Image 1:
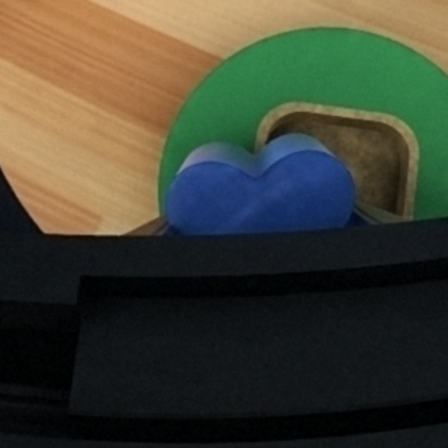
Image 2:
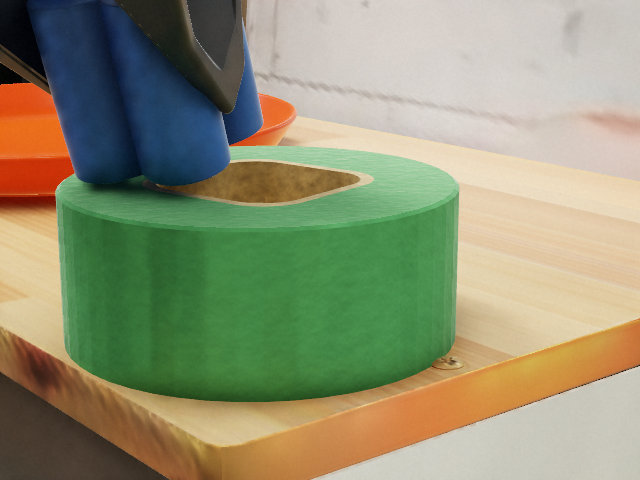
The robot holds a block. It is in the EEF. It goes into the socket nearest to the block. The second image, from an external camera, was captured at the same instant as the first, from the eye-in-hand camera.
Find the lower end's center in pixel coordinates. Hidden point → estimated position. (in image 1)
(261, 210)
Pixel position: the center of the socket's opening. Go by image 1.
(333, 186)
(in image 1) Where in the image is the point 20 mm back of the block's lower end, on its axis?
(262, 227)
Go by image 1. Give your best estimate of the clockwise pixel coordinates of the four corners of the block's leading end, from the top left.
(177, 144), (328, 129), (343, 271), (194, 287)
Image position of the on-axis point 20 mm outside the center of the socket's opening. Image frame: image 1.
(345, 173)
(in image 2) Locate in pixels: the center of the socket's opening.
(259, 180)
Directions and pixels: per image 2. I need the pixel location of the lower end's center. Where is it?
(170, 147)
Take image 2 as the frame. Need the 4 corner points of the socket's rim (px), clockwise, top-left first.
(137, 184), (250, 158), (377, 177), (269, 207)
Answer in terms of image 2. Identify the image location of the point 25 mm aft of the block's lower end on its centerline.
(144, 41)
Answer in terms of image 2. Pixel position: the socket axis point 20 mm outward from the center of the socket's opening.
(257, 90)
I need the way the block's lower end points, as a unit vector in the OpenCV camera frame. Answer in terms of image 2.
[0.16, 0.86, 0.48]
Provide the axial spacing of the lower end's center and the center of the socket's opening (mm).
7.0 mm
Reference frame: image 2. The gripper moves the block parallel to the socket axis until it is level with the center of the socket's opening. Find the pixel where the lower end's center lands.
(171, 178)
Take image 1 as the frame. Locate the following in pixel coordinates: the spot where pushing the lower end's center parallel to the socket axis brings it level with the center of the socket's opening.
(259, 213)
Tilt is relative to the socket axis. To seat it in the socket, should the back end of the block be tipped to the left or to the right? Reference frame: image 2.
right
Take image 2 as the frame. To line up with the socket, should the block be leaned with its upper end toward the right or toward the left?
Its upper end should be leaned toward the right.
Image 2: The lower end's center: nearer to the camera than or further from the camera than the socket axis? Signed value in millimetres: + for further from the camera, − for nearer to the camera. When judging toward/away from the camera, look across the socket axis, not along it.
4.5
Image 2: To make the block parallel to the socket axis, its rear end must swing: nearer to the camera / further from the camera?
further
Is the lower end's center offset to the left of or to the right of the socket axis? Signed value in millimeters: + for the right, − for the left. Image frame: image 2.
-19.3
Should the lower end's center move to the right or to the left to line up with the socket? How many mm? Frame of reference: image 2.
right, 19.3 mm
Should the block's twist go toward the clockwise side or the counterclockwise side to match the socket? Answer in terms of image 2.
clockwise
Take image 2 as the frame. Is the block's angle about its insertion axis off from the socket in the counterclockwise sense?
Yes.
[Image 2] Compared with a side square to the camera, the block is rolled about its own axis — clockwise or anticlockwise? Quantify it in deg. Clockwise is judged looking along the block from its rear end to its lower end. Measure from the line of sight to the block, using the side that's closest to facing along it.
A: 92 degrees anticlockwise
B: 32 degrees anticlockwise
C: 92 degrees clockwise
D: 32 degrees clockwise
D
